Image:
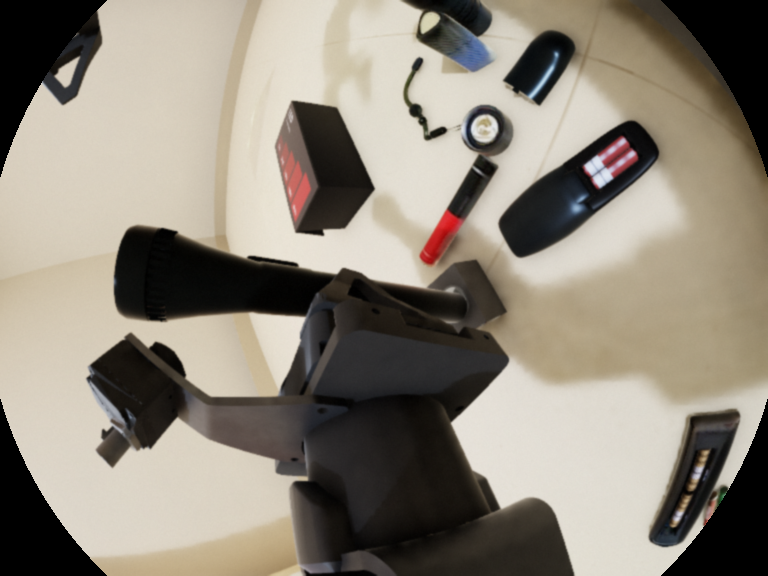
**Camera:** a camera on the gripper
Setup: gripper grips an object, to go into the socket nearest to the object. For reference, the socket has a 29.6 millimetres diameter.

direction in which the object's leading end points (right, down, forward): [0.78, 0.11, 0.62]
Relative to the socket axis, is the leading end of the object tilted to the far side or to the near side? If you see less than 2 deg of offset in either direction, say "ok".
far side
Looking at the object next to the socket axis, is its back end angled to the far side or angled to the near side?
near side
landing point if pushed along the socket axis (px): (457, 307)
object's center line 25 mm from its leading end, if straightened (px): (437, 314)
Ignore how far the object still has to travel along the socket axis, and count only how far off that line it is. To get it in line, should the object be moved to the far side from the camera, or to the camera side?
To the far side from the camera, 3 mm.
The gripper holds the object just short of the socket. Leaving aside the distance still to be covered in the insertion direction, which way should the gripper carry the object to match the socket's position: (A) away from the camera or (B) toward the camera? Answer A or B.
A
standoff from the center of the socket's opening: 4 mm
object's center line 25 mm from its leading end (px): (437, 306)
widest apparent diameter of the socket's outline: 32 px
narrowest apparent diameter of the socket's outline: 24 px
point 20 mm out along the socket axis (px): (440, 307)
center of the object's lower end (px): (455, 307)
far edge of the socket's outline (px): (443, 306)
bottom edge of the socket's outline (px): (458, 318)
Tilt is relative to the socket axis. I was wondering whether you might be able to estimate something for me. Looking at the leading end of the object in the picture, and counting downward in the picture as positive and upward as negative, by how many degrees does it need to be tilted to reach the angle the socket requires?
-14°
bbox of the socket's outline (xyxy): [442, 287, 466, 318]
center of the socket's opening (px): (454, 302)
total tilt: 15 deg
